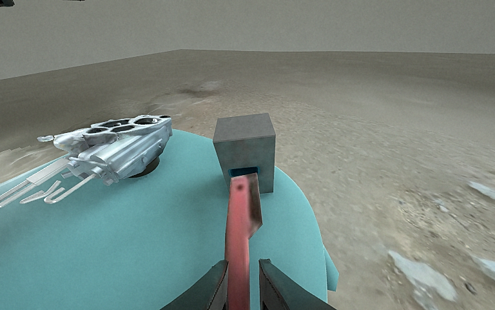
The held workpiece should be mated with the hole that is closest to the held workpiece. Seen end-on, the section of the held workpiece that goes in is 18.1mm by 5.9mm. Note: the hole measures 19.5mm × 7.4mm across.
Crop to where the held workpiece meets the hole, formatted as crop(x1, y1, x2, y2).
crop(150, 130, 300, 280)
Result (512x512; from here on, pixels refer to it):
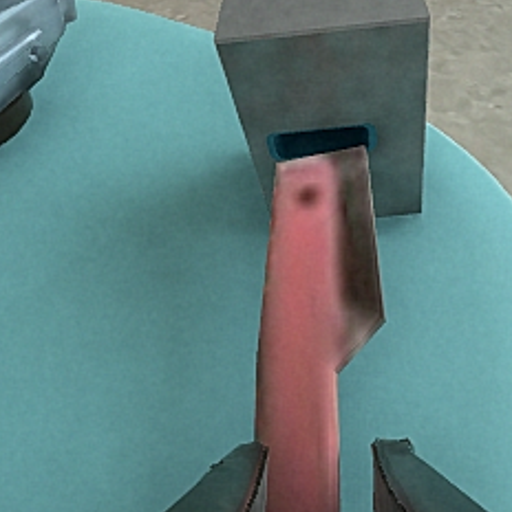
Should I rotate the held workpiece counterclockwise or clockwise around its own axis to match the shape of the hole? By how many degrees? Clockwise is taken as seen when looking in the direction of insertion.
clockwise, 6°
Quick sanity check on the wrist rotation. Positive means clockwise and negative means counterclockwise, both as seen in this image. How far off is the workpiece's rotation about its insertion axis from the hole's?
-6°
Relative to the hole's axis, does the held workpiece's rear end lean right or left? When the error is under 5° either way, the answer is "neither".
neither
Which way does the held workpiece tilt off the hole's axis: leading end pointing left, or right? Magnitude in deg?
0°
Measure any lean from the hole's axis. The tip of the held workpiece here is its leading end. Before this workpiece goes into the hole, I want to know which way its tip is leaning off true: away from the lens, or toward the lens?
Toward the lens
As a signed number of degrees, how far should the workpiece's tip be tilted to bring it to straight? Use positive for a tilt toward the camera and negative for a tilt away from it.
-7°
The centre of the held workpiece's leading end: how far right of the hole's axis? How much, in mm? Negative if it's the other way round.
-0.2
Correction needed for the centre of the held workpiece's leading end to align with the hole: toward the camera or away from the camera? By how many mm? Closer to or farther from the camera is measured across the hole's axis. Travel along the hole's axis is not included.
away, 1.7 mm
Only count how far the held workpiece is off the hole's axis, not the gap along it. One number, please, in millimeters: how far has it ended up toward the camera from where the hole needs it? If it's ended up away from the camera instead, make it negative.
+1.7 mm
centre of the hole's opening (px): (322, 142)
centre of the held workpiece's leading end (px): (321, 156)
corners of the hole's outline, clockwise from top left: (271, 135), (368, 125), (370, 149), (278, 158)
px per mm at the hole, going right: 4.9
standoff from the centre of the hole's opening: 5.3 mm
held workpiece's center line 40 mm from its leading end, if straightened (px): (331, 388)
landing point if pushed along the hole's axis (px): (321, 136)
